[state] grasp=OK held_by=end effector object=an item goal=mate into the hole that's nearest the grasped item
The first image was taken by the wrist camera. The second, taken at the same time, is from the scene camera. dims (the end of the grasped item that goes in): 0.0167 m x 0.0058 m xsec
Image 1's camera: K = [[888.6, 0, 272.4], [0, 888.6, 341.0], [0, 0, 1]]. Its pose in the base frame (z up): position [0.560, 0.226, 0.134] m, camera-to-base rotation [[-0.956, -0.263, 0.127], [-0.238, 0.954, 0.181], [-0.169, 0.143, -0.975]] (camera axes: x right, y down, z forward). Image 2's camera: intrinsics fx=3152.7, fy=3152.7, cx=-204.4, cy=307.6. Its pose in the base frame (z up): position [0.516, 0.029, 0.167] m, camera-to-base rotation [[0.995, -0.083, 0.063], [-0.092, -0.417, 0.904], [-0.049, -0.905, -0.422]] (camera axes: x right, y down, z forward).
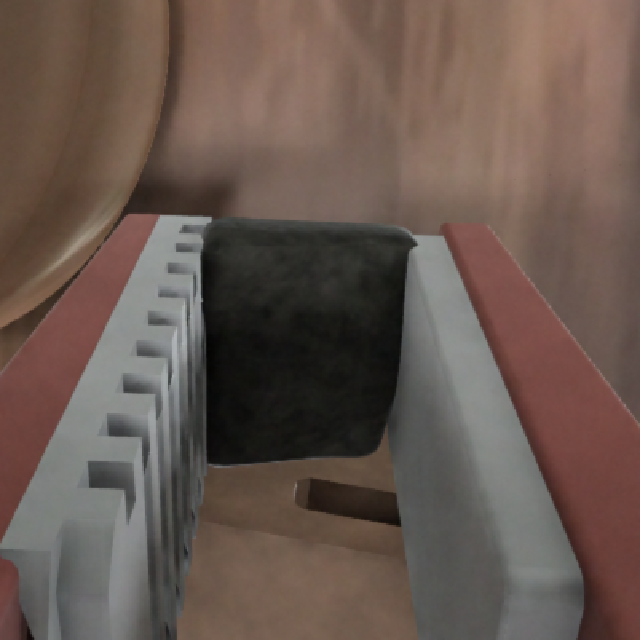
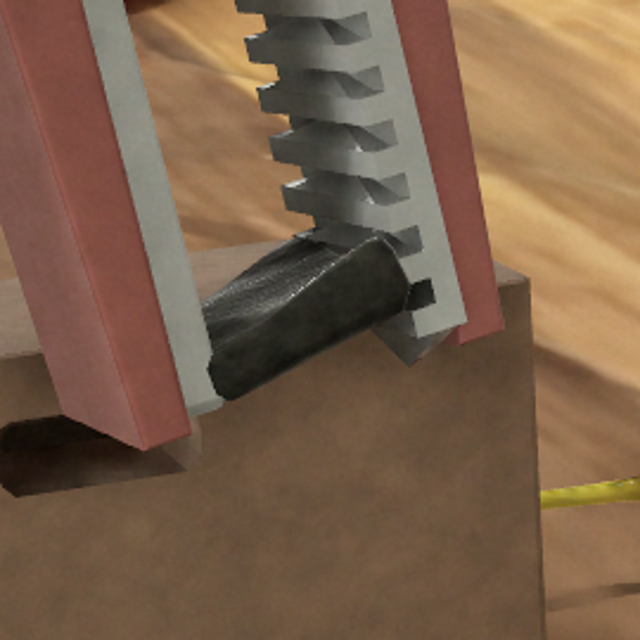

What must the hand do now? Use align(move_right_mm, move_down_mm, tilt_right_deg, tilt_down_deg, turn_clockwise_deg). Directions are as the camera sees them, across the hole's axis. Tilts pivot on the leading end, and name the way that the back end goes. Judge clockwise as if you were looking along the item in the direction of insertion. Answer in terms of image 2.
align(-6.9, 13.3, 3, 10, 20)

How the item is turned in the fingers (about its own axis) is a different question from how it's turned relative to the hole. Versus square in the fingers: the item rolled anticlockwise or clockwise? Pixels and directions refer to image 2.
anticlockwise
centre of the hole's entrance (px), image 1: (377, 505)
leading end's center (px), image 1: (288, 454)
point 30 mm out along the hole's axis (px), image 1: (423, 218)
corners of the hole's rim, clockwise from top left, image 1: (298, 475), (462, 504), (463, 538), (288, 506)
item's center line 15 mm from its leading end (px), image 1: (308, 303)
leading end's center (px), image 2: (226, 314)
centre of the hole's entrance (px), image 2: (99, 447)
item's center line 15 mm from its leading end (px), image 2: (281, 322)
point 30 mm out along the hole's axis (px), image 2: (213, 552)
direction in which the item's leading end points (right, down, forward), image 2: [-0.13, -0.04, 0.99]
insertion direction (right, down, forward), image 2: [-0.19, -0.21, 0.96]
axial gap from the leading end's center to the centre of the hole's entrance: 10.8 mm
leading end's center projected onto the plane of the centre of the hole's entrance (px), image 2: (184, 286)
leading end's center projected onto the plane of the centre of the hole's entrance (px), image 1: (276, 559)

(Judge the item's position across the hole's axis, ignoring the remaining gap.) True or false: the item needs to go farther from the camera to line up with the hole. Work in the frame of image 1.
True

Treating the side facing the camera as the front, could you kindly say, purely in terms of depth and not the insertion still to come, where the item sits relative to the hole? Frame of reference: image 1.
In front of it
